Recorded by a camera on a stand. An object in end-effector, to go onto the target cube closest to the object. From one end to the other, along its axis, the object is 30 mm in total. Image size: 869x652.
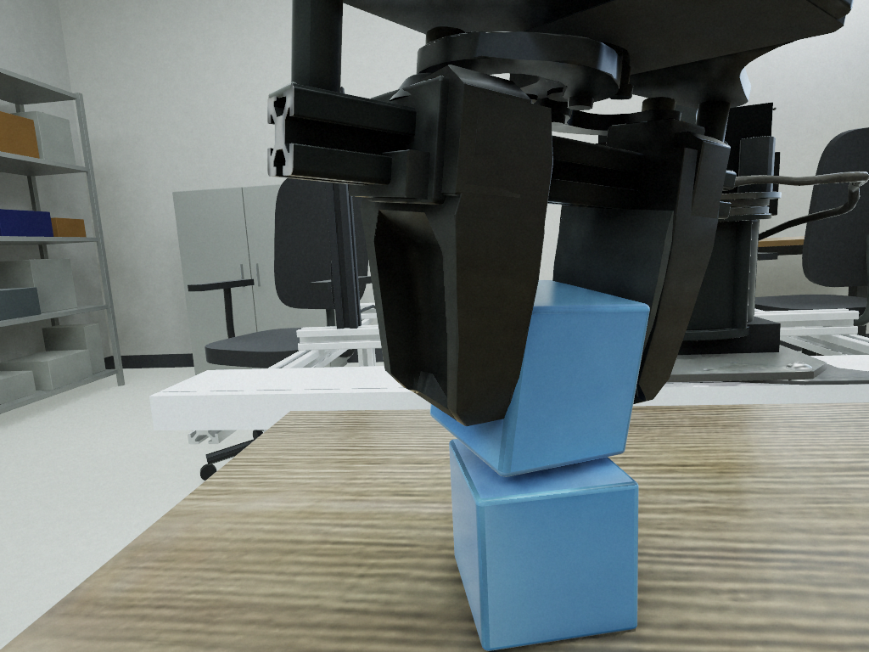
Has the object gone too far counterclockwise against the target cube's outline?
Yes
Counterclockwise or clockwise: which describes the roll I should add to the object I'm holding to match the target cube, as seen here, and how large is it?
Clockwise, 20°.
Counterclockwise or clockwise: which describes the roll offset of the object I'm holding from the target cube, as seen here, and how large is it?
Counterclockwise, 20°.
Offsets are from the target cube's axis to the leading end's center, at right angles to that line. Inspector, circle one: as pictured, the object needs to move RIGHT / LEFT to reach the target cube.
Right
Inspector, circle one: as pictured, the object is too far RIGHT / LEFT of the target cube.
Left
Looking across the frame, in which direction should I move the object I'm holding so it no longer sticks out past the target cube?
To the right.
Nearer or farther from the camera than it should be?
farther
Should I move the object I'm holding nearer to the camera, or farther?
I should move it nearer.
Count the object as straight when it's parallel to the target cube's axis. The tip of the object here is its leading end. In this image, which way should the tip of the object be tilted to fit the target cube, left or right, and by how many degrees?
Right, 8 degrees
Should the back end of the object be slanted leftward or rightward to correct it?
It should be slanted leftward.
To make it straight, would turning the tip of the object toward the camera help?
Yes
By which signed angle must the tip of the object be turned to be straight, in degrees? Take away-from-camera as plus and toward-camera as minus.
-3°
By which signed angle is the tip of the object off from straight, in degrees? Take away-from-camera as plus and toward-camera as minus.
+3°
